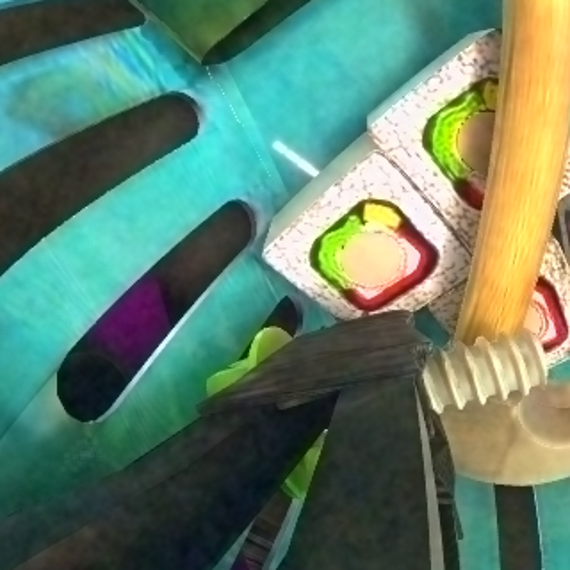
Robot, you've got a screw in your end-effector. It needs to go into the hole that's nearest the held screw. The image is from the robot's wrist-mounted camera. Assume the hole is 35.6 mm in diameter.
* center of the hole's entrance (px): (92, 418)
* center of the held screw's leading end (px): (240, 424)
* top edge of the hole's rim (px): (84, 352)
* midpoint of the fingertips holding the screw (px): (401, 347)
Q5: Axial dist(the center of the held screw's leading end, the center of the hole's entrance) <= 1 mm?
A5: no
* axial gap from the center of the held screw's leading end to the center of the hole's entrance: 0.044 m
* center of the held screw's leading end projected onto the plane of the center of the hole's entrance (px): (97, 442)
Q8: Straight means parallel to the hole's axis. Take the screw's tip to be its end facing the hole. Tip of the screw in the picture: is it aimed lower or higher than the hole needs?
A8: lower
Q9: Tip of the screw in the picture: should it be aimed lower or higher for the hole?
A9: higher
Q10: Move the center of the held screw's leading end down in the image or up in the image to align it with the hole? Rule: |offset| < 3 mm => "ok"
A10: up
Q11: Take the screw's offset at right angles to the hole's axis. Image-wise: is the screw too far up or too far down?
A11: Too far down
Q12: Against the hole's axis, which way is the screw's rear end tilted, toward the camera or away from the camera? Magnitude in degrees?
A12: away, 0.5°
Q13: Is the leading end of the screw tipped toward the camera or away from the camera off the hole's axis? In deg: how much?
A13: toward, 0.5°
